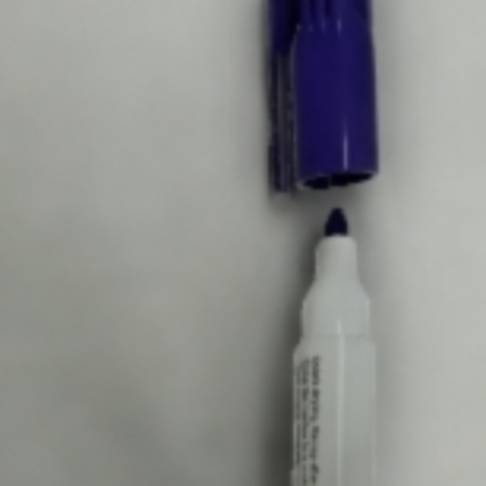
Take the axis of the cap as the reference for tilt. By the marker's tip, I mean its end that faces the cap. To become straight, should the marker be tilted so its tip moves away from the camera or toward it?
It should be tilted so its tip moves toward the camera.
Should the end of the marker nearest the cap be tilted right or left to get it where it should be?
left
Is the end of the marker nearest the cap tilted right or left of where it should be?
right
